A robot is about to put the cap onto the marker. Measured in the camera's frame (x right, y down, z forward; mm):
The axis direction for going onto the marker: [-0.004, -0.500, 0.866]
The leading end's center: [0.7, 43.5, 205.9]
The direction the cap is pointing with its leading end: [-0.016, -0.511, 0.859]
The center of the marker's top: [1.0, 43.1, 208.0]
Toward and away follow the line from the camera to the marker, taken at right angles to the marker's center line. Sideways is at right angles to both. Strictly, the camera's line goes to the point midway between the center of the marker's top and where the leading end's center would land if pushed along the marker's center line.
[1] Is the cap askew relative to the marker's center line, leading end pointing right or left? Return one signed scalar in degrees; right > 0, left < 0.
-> -1

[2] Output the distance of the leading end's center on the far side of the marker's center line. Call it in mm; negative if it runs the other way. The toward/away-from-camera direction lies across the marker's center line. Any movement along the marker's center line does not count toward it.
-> -1

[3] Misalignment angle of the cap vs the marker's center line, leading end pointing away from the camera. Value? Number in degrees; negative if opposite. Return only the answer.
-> -1

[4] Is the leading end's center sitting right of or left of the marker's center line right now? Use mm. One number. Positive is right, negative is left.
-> 0
